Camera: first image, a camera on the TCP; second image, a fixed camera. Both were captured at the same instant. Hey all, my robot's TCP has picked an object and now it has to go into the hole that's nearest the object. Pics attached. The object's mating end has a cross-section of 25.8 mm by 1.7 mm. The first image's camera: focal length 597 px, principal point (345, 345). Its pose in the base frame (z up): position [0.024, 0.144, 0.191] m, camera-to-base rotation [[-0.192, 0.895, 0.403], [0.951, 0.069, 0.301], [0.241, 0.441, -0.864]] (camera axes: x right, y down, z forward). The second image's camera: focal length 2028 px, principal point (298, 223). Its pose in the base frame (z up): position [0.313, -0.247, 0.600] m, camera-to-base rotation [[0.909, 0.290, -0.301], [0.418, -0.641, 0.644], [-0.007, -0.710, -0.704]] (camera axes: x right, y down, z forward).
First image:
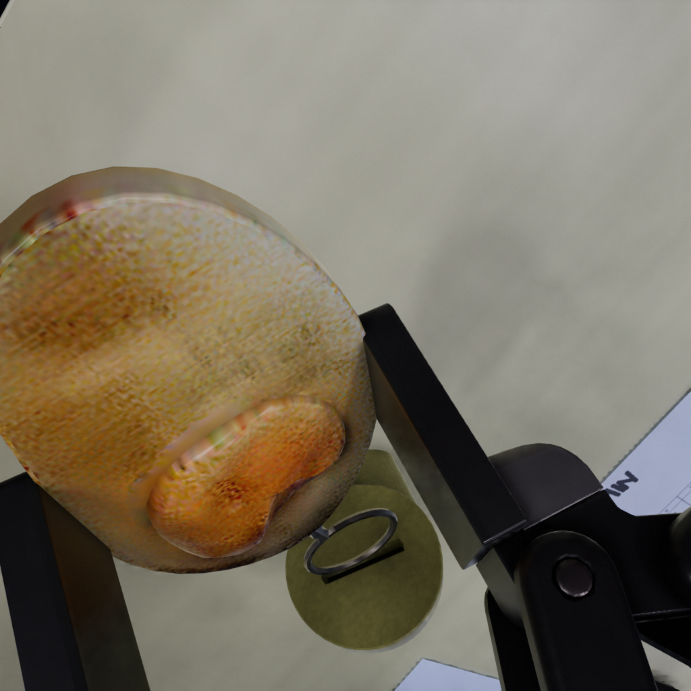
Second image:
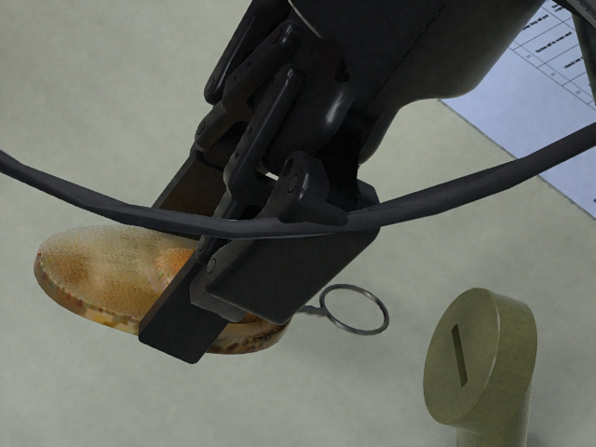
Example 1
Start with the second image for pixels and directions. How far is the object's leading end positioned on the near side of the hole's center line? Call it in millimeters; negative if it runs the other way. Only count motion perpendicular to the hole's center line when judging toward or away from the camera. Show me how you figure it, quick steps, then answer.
The second image: leading end at (388, 315), hole at (459, 355)
The first image: leading end at (361, 559), hole at (362, 561)
Let g be the gap along the axis, d the offset away from the second image's camera, and s the offset downward in the second image
s ≈ -5.8 mm
In the second image it looks 27.4 mm out along the axis: 0.88 g + 0.47 d = 27.4
In the first image it looks 0.0 mm across the axis (right is positive): 0.85 d - 0.52 s = 0.0
Solving: g = 33.0 mm, d = -3.5 mm
Final answer: 3.5
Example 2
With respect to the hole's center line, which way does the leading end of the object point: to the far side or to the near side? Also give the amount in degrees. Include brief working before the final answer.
If it were straight, the object would be seen about 64° from end-on
It's seen about 69° from end-on
Its back end leans 69 - 64 = 5° to the far side, so its leading end points to the near side
Final answer: 5° to the near side
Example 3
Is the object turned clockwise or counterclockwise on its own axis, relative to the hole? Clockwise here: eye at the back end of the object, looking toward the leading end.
counterclockwise
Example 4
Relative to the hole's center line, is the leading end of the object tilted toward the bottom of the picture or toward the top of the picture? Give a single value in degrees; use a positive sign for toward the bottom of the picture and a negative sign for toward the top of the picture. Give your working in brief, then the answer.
Leading end at (388, 315)
50 mm back along its center line: (253, 291)
If it were straight, that would be at (261, 275)
The difference has a component of 17.2 px toward the bottom of the picture
At about 2.95 px/mm, that's 17.2 / 2.95 = 5.8 mm
Its back end leans asin(5.8 / 50) = 7° that way, so its leading end points toward the top of the picture
Final answer: -7
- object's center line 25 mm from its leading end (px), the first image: (341, 524)
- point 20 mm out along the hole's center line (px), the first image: (354, 547)
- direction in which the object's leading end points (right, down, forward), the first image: [0.21, 0.60, 0.77]
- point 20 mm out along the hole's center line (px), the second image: (411, 340)
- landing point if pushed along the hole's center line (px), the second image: (468, 340)
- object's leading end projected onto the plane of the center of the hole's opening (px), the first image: (374, 580)
